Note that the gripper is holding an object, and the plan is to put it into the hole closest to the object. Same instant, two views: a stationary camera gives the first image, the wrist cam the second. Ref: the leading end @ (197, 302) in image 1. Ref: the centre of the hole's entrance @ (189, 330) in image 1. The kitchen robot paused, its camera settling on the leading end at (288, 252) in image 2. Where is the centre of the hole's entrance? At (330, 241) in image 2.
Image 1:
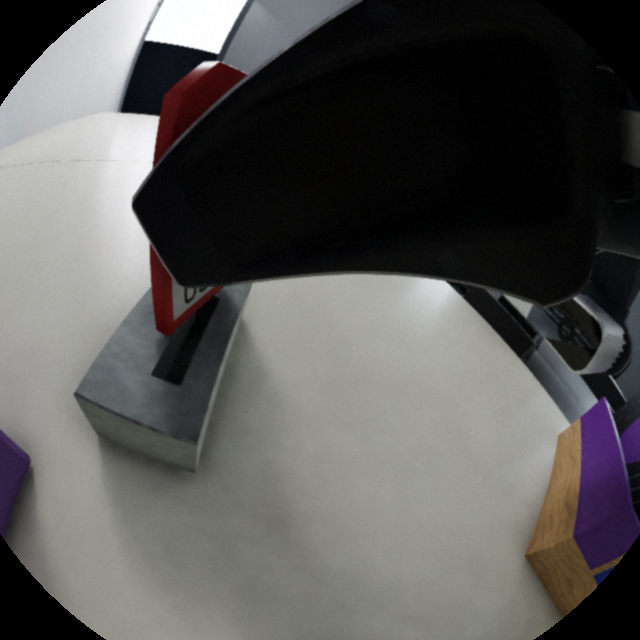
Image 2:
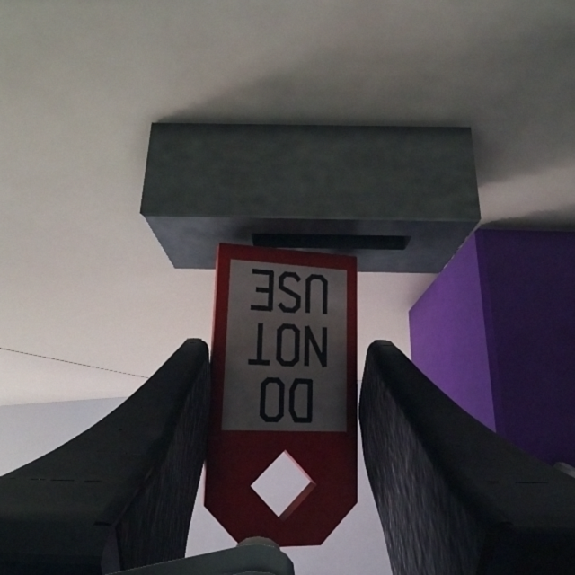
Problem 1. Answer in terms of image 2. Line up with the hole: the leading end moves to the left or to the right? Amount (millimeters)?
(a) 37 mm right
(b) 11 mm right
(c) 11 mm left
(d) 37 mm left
b

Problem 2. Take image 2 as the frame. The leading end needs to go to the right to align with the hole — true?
yes

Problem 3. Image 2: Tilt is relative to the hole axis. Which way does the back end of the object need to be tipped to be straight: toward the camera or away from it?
The back end needs to be tipped toward the camera.

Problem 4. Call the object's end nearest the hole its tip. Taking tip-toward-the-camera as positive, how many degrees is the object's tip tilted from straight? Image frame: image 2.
7 degrees

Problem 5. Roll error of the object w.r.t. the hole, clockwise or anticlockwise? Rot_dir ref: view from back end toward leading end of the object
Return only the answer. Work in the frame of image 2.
clockwise

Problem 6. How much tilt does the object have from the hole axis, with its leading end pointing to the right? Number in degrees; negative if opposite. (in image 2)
1

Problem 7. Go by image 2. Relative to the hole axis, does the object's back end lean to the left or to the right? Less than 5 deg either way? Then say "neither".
neither

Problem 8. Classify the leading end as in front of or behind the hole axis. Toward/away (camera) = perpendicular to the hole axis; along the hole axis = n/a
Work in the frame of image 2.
behind
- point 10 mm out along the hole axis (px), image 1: (193, 305)
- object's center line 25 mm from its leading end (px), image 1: (201, 231)
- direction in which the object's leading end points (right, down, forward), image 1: [-0.29, 0.76, 0.59]
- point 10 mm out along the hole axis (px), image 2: (330, 278)
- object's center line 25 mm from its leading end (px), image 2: (285, 349)
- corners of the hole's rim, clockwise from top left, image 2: (251, 233), (412, 236), (404, 249), (253, 247)
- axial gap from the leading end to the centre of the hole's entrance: 2 mm
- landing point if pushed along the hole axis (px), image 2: (288, 243)
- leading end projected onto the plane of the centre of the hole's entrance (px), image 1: (196, 307)
